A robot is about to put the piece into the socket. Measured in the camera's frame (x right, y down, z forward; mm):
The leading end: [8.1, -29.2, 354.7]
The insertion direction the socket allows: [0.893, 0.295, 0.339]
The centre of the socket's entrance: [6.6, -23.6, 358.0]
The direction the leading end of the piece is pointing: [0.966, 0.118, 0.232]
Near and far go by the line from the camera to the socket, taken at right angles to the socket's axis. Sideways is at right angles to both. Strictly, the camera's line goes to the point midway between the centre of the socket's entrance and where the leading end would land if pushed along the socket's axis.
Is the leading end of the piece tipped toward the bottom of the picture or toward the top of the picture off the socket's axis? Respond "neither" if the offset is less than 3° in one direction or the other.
up
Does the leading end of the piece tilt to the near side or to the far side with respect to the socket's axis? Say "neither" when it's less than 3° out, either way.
near side
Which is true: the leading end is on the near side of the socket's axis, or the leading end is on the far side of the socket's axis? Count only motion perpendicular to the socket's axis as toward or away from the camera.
near side
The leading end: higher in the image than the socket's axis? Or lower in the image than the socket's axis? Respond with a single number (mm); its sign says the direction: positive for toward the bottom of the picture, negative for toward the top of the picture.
-6
